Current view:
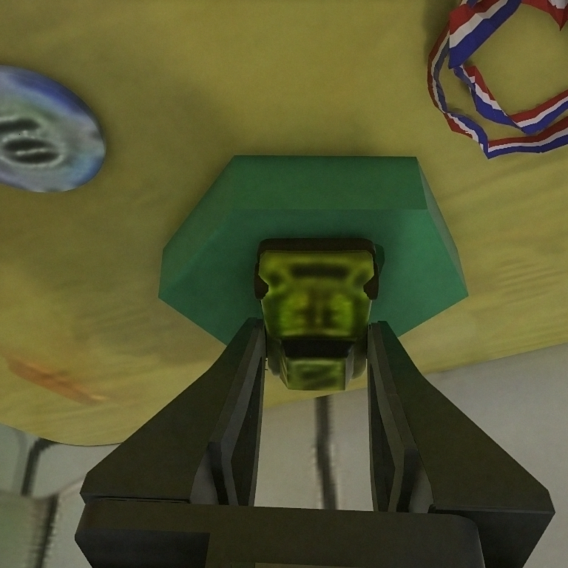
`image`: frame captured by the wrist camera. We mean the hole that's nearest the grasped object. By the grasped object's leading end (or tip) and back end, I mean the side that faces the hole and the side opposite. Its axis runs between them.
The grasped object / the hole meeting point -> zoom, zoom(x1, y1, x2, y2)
zoom(230, 210, 460, 440)
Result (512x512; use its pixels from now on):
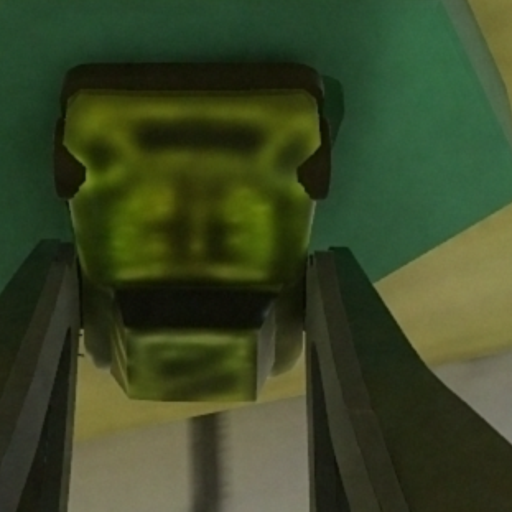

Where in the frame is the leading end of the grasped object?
(192, 201)

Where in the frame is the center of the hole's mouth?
(191, 196)

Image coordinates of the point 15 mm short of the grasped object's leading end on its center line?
(191, 290)

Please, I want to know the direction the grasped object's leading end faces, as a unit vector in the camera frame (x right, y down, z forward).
[0.05, -0.77, 0.64]

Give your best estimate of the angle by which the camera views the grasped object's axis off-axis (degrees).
52

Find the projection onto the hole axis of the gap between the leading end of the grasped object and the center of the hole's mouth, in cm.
0.45

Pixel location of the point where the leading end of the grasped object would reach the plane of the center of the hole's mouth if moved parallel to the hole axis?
(190, 174)

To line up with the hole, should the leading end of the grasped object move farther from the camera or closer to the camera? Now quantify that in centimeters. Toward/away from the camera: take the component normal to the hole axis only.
0.63 cm farther

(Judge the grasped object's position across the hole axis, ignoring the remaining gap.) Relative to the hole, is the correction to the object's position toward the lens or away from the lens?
Away from the lens

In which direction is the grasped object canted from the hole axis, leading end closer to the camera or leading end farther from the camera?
farther

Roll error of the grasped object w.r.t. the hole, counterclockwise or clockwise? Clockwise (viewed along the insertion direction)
counterclockwise

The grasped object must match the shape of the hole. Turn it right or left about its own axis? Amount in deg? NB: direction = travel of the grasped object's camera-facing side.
6° right

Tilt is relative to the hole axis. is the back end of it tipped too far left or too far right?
left

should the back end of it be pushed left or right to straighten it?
right
